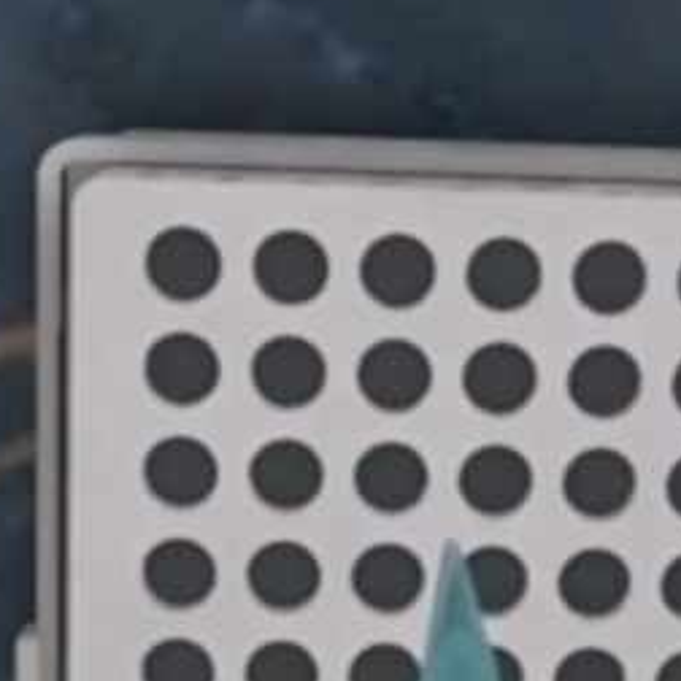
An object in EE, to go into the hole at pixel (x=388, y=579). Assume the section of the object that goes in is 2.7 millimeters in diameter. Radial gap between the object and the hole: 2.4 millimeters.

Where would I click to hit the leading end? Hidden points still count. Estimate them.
(451, 545)
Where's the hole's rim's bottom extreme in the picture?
(388, 616)
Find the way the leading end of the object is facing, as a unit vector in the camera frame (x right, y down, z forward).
[-0.03, -0.25, 0.97]
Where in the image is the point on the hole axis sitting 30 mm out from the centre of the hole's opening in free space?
(390, 672)
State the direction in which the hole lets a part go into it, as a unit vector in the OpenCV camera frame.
[-0.05, -0.18, 0.98]
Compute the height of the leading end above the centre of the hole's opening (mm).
12 mm
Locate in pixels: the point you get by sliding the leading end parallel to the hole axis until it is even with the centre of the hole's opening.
(447, 516)
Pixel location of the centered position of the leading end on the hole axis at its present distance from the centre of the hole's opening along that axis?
(388, 612)
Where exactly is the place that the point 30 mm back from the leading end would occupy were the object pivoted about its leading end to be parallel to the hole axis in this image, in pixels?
(464, 639)
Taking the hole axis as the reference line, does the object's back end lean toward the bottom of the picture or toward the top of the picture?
Down
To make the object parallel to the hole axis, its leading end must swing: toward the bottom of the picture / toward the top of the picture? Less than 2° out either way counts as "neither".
Down
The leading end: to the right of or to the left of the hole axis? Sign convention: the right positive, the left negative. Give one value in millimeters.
6
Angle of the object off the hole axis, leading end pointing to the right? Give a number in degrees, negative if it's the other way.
1
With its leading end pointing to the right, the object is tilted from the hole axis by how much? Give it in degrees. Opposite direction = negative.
1
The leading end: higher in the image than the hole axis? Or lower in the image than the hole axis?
Higher
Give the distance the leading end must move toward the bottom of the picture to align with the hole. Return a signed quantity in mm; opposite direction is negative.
7
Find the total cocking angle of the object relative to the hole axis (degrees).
5°
